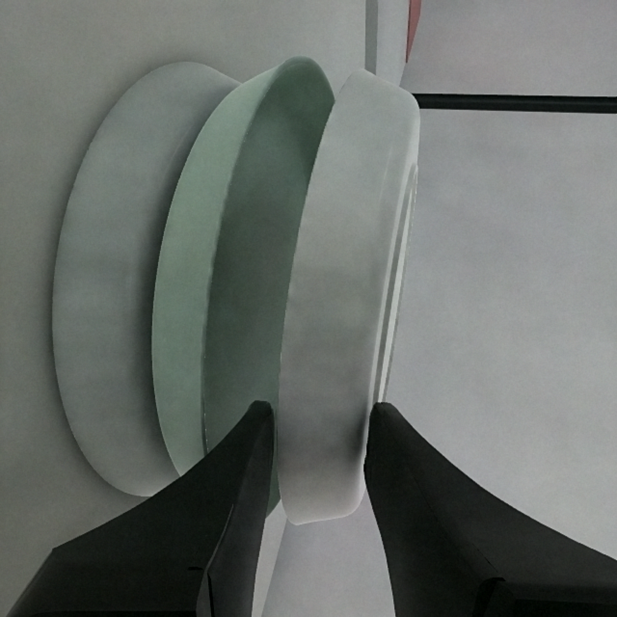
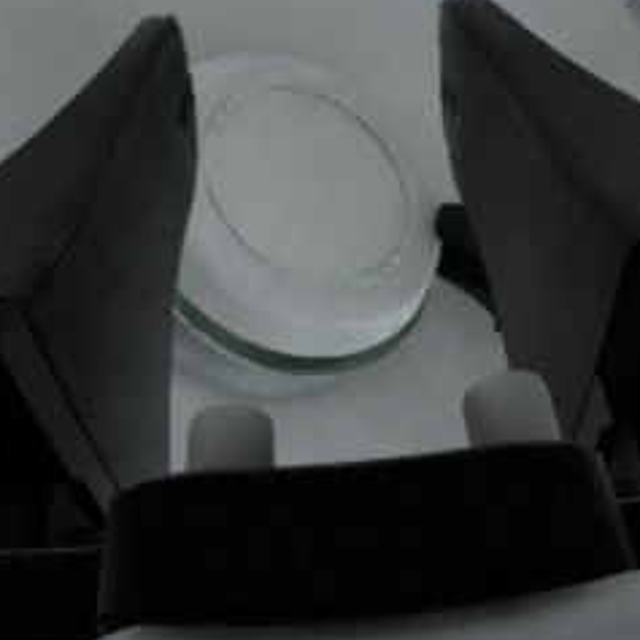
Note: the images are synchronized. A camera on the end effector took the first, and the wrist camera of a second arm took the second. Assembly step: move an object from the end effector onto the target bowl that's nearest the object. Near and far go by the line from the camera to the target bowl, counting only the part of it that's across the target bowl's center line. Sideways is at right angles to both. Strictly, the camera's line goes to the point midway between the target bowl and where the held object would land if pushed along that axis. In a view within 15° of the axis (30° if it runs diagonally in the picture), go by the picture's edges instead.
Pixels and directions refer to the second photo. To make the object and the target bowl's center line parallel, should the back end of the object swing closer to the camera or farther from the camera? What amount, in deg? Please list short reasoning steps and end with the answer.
If it were straight, the object would be seen about 40° from end-on
It's seen about 41° from end-on
Its back end leans 41 - 40 = 1° farther from the camera, so its leading end points closer to the camera
So: closer, 1 deg
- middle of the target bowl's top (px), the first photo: (305, 299)
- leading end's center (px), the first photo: (345, 302)
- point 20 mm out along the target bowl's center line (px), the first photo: (349, 305)
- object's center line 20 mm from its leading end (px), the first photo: (389, 309)
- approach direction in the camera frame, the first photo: [-0.96, -0.13, 0.23]
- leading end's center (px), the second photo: (292, 197)
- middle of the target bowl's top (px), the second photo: (292, 221)
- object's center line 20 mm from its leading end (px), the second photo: (310, 180)
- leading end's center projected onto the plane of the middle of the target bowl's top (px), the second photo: (278, 211)
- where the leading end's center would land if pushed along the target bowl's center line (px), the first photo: (310, 298)
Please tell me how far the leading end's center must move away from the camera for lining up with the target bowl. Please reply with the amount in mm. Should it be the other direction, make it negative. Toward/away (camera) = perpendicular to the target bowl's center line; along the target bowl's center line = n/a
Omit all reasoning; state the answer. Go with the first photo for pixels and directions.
-9.4
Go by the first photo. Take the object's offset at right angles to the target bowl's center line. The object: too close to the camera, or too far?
Too far
